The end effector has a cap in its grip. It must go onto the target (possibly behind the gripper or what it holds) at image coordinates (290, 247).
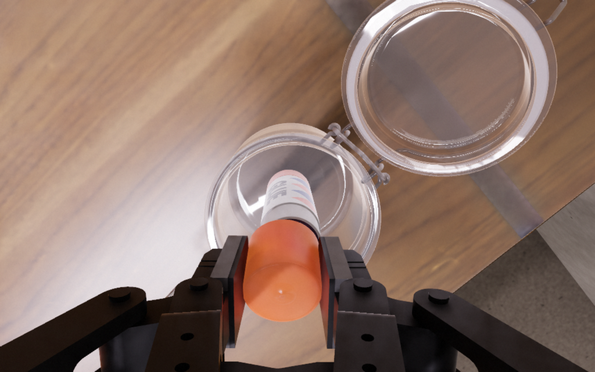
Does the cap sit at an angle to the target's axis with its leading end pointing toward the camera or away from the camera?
toward

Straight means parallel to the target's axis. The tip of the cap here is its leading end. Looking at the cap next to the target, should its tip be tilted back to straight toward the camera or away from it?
Its tip should be tilted back away from the camera.

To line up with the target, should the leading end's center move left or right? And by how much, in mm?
3 mm right

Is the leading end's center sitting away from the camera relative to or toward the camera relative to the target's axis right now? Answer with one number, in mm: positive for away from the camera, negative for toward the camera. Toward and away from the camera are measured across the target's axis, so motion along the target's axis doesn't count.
-1

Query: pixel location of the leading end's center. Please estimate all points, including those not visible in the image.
(283, 249)

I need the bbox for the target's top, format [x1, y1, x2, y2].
[258, 216, 322, 276]

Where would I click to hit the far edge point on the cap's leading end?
(284, 277)

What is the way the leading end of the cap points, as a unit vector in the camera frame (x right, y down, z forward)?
[-0.01, -0.46, 0.89]

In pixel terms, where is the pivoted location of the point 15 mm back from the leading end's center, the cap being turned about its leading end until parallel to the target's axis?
(283, 264)

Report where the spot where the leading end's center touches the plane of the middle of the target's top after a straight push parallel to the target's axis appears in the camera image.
(283, 246)
